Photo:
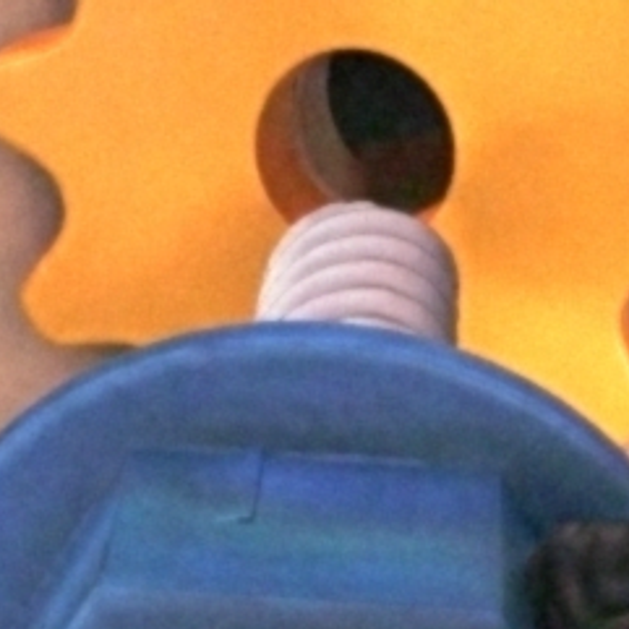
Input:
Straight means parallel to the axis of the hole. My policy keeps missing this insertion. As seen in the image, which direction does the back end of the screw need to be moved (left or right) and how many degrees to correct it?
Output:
Left, 10 degrees
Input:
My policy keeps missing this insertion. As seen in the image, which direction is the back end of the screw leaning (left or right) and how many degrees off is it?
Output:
Right, 10 degrees
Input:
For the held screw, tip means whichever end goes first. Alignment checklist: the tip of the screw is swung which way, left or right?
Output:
left
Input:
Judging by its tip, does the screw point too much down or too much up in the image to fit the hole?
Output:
up
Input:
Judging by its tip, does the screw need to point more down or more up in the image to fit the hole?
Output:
down
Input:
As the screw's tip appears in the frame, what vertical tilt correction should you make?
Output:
Tip tilted down
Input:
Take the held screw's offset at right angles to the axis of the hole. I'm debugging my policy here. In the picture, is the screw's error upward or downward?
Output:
Downward
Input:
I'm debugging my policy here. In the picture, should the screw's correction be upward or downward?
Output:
Upward
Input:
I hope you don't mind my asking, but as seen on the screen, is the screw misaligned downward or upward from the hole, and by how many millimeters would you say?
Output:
Downward, 4 mm
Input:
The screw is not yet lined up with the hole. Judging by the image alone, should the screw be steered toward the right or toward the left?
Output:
Toward the left
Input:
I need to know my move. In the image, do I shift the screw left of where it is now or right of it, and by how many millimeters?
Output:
Left of it, 4 mm
